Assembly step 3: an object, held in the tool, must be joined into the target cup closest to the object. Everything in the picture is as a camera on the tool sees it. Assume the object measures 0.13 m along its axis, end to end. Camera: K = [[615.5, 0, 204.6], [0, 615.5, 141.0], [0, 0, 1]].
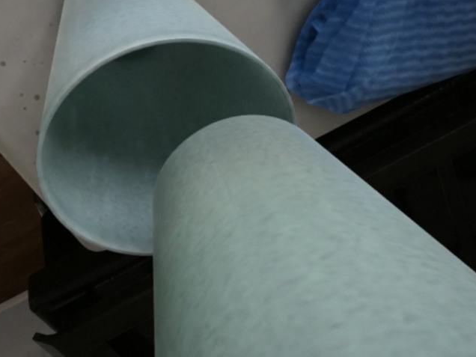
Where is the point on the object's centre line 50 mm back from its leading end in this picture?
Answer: (292, 302)

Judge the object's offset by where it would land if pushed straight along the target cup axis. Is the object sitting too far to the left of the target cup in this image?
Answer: No

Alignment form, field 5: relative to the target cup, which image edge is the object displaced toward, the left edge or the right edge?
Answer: Right edge

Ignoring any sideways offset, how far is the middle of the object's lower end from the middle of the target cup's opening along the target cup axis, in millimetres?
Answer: 21 mm

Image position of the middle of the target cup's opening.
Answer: (172, 159)

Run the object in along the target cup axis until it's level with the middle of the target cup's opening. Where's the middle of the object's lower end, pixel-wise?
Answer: (221, 153)

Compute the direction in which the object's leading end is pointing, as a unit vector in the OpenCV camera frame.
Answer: [-0.21, -0.47, 0.86]

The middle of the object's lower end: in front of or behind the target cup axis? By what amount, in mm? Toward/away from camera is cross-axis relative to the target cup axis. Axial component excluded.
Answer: behind, 6 mm

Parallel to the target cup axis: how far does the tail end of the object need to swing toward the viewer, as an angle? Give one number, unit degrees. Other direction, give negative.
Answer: -6

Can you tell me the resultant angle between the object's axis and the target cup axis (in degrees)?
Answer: 6°
